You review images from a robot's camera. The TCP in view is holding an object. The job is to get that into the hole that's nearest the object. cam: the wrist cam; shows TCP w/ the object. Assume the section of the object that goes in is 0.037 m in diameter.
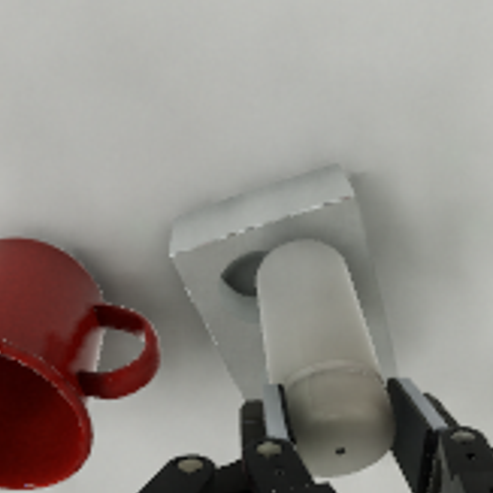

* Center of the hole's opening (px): (263, 289)
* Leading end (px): (300, 274)
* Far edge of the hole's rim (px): (270, 323)
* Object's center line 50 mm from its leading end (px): (321, 363)
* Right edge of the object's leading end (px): (344, 267)
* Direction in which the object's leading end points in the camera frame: [-0.06, -0.71, 0.70]
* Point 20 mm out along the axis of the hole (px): (267, 318)
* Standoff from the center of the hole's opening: 1.7 mm
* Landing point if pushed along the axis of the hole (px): (300, 272)

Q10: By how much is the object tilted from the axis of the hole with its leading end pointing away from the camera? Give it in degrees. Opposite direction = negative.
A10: -4

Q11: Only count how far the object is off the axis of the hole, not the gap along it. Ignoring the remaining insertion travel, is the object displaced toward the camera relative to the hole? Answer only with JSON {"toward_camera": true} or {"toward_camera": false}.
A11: {"toward_camera": true}
